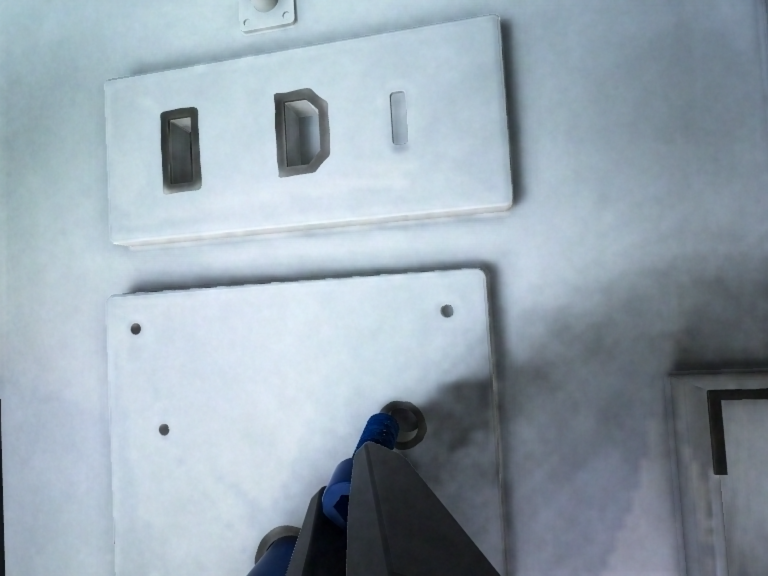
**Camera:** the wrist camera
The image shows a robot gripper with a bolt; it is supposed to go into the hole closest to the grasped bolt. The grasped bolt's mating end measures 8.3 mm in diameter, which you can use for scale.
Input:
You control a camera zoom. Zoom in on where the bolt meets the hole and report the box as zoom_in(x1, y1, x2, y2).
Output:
zoom_in(340, 360, 440, 460)
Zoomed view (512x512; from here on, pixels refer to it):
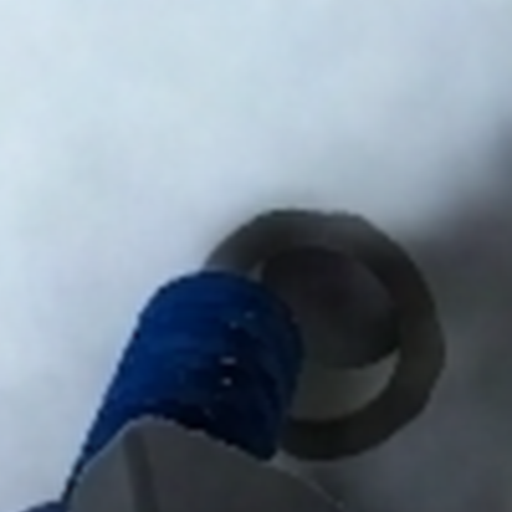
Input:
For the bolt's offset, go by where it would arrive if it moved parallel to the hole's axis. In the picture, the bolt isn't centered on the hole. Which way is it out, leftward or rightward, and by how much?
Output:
Leftward, 3.9 mm
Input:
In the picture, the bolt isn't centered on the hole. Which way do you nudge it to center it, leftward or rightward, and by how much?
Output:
Rightward, 3.9 mm
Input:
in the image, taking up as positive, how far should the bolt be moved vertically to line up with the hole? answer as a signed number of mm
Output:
-0.6 mm
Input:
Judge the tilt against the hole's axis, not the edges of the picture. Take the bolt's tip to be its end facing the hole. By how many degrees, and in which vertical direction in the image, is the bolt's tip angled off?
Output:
19° up
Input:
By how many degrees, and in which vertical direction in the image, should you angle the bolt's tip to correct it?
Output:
19° down
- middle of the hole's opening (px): (313, 334)
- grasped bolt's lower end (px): (222, 338)
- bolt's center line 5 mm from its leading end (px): (200, 399)
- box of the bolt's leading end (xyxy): [140, 265, 305, 411]
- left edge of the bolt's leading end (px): (140, 333)
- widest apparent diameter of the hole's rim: 178 px
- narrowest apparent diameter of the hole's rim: 168 px
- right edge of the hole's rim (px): (400, 338)
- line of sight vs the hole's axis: 17°
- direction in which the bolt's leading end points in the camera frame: [0.21, -0.30, 0.93]
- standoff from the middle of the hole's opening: 4.1 mm
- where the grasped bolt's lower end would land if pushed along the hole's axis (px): (237, 318)
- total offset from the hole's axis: 4.0 mm
